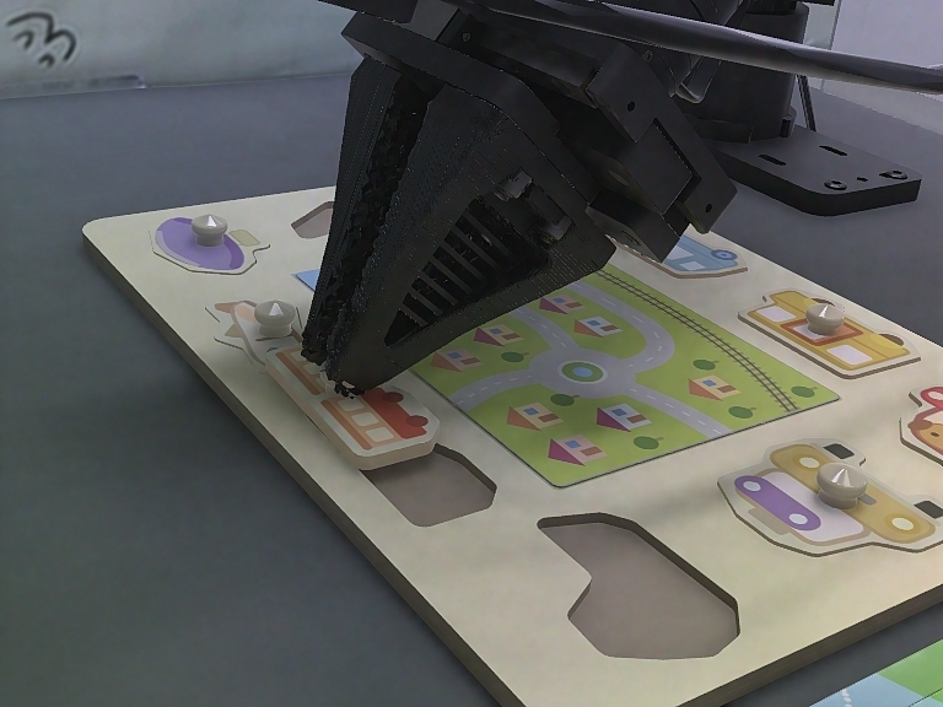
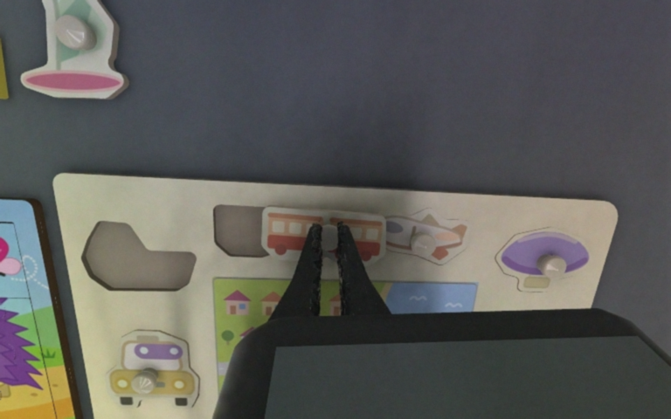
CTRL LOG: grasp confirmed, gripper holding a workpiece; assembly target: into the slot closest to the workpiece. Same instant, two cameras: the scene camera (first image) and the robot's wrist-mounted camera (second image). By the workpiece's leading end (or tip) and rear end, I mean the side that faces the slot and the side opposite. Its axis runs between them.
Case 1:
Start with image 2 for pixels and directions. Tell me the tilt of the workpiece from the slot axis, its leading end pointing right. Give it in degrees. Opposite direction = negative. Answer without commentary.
0.3

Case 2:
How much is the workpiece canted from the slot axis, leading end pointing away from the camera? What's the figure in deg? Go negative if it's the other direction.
0.8

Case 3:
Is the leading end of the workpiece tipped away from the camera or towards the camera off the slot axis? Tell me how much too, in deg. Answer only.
0.8° away

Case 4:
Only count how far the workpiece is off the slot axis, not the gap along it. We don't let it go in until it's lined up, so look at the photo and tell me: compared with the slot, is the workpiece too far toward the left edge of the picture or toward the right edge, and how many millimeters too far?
Toward the right edge, 24.5 mm

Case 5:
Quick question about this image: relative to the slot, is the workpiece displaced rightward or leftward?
It's displaced rightward.

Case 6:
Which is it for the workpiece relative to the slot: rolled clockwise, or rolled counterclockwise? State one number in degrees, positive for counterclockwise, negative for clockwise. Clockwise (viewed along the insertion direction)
-1.5
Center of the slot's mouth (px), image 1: (401, 451)
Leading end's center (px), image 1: (351, 402)
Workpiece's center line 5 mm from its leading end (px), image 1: (352, 386)
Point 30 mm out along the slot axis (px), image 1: (407, 347)
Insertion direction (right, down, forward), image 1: [-0.08, 0.89, 0.45]
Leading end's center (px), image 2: (325, 235)
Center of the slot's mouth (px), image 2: (276, 233)
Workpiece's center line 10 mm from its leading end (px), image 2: (325, 241)
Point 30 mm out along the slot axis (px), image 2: (265, 257)
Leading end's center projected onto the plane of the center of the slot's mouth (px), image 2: (325, 234)
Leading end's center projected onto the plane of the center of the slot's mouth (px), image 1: (351, 408)
